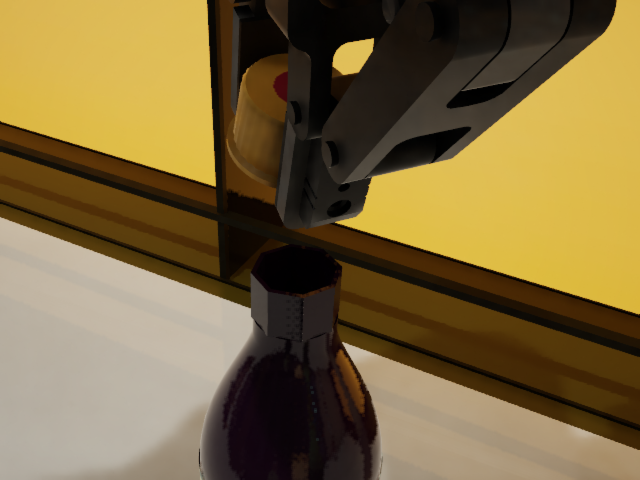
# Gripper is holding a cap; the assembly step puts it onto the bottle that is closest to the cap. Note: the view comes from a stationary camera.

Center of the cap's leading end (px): (287, 146)
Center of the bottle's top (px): (296, 269)
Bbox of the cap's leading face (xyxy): [226, 105, 346, 191]
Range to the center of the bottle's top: 20.7 cm
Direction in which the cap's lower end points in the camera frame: [-0.21, 0.62, 0.76]
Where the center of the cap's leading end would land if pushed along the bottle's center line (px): (285, 246)
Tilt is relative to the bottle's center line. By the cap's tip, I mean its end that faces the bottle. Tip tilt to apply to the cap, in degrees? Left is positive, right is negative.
-9.4°
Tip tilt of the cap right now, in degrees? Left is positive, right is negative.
+9.4°
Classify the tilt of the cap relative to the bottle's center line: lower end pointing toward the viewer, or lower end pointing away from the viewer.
Away
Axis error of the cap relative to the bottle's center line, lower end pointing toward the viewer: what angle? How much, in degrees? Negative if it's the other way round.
-16.6
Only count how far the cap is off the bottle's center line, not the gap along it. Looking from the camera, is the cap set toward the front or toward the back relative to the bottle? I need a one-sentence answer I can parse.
It is set toward the back.
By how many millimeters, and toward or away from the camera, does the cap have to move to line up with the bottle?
11.0 mm toward the camera.
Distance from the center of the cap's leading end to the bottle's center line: 11.5 mm
